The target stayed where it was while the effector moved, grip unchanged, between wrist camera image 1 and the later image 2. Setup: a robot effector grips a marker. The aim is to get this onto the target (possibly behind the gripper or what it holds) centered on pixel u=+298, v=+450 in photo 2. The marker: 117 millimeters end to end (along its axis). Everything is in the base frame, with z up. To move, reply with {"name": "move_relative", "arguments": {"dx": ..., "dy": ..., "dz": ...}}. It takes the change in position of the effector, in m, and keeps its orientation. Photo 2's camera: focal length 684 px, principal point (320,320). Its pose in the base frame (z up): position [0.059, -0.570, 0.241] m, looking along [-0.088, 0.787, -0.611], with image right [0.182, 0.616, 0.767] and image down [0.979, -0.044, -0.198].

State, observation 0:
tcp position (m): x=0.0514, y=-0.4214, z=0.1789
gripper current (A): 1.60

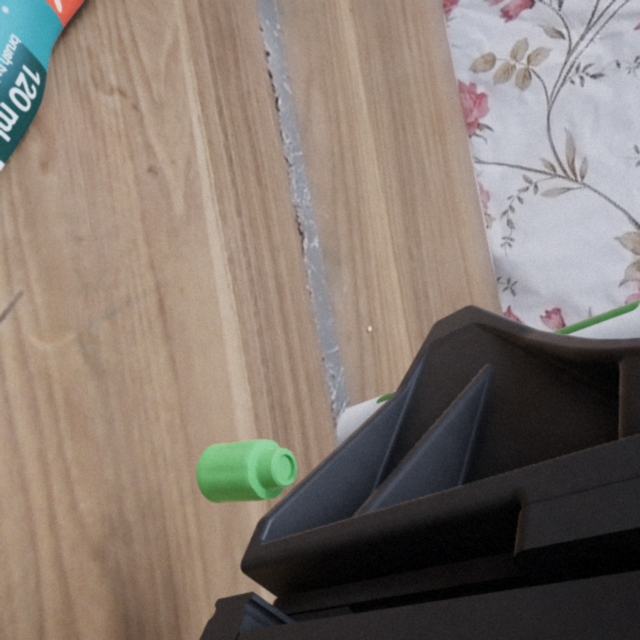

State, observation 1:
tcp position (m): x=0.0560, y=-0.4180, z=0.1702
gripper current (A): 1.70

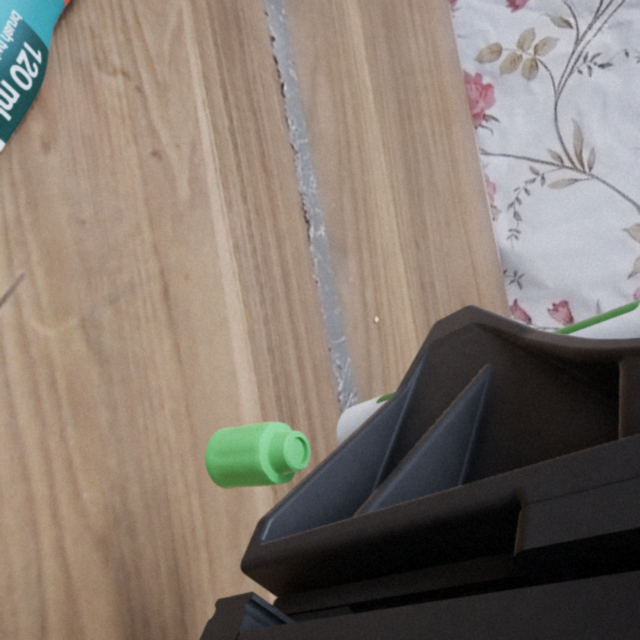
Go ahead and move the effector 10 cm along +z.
{"name": "move_relative", "arguments": {"dx": 0.0000, "dy": 0.0000, "dz": 0.1000}}
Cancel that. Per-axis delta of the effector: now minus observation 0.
x=0.0046, y=0.0034, z=-0.0087
